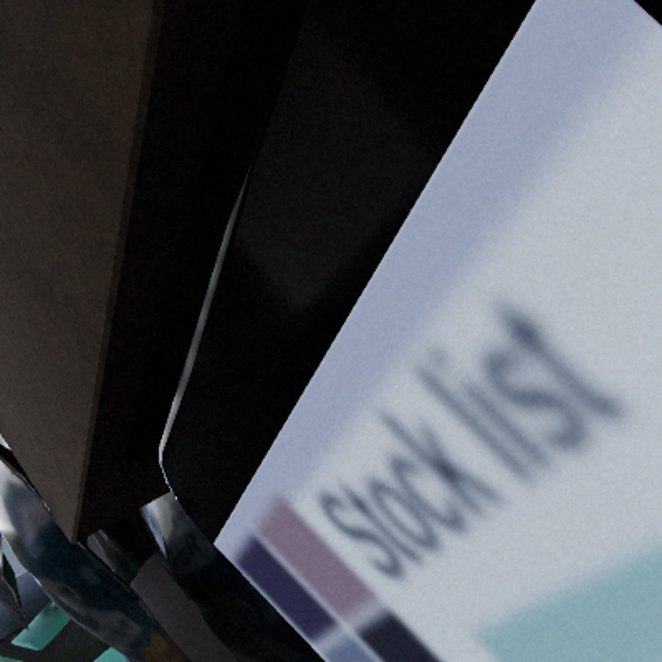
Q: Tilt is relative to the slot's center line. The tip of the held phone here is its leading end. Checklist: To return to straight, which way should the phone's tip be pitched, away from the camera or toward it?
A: The tip should be pitched 4° away from the camera.

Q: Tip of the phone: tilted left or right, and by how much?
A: Left by 7°

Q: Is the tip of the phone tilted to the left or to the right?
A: The tip is tilted to the left.

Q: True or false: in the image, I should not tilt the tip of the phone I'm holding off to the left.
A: True

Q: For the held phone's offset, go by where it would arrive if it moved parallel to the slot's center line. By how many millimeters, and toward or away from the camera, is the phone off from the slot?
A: 2.7 mm toward the camera.
